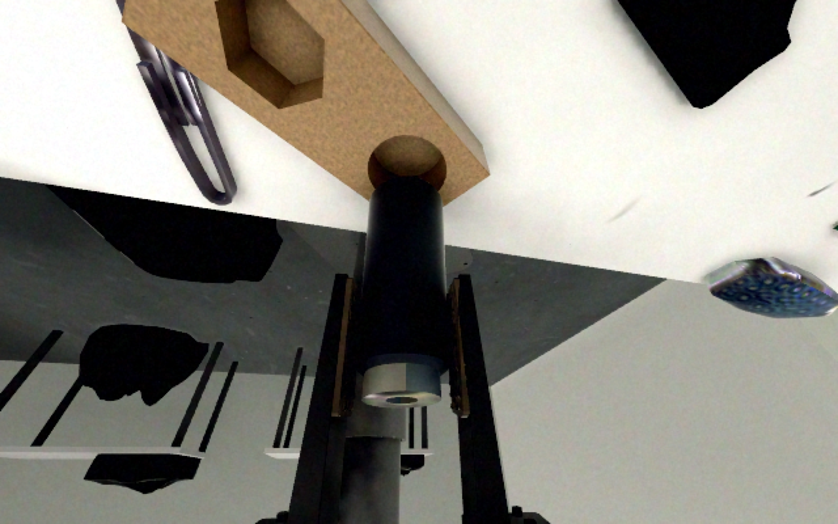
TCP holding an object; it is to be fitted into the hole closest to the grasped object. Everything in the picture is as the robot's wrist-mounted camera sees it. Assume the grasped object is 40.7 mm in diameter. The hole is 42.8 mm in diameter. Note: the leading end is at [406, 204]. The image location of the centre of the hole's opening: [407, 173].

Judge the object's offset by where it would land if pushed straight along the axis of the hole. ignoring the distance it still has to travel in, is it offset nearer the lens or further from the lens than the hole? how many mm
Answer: further from the lens, 13.8 mm
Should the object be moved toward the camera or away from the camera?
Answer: toward the camera
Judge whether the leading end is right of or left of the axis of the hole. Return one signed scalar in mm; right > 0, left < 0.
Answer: -0.2
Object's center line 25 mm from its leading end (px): [406, 237]
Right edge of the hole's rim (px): [446, 174]
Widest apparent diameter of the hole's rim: 79 px
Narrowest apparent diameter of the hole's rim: 68 px
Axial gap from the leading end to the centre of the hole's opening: 9.3 mm
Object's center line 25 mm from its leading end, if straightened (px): [405, 236]
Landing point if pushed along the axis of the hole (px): [406, 193]
